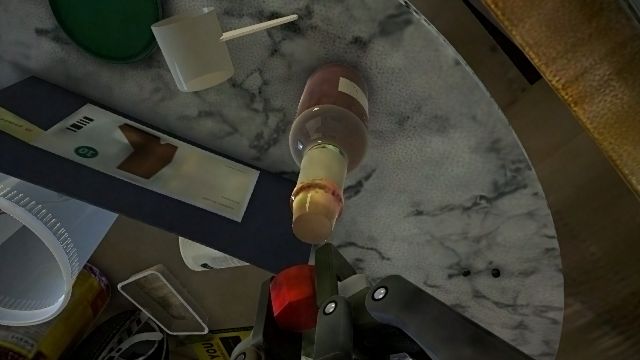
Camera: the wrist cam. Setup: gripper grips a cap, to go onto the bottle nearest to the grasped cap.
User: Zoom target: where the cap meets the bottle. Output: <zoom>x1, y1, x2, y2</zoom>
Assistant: <zoom>220, 160, 380, 320</zoom>
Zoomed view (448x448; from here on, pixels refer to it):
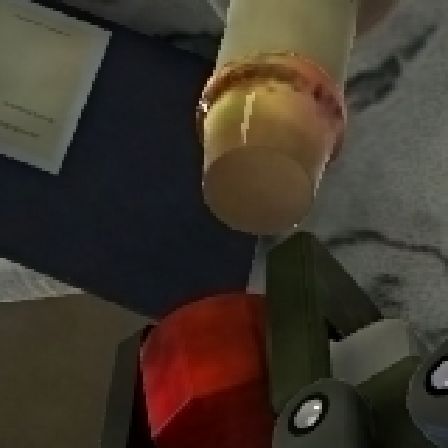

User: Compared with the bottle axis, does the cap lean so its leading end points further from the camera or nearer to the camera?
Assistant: Nearer

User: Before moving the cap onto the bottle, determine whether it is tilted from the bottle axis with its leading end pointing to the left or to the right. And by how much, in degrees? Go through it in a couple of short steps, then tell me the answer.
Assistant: Leading end at (223, 345)
10 mm back along its center line: (236, 405)
If it were straight, that would be at (213, 398)
The difference has a component of 24.4 px to the right
At about 7.21 px/mm, that's 24.4 / 7.21 = 3.4 mm
Its tail end leans asin(3.4 / 10) = 20° that way, so its leading end points to the left
Answer: 20° left

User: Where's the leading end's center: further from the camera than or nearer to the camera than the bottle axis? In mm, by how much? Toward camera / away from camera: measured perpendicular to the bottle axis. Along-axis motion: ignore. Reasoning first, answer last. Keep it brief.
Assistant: Leading end at (223, 345), bottle at (257, 191)
Gap along the axis ≈ 26.8 mm
Pushed straight on, it lands at (245, 227)
Its miss has a component of 37.7 px further from the camera
Scale that way ≈ 4.8 px/mm
Offset = 37.7 / 4.8 = 7.9 mm
Answer: 7.9 mm further
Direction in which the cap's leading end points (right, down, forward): [-0.22, -0.65, 0.72]
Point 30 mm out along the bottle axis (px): (233, 323)
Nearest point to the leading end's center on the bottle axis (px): (236, 307)
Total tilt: 21°
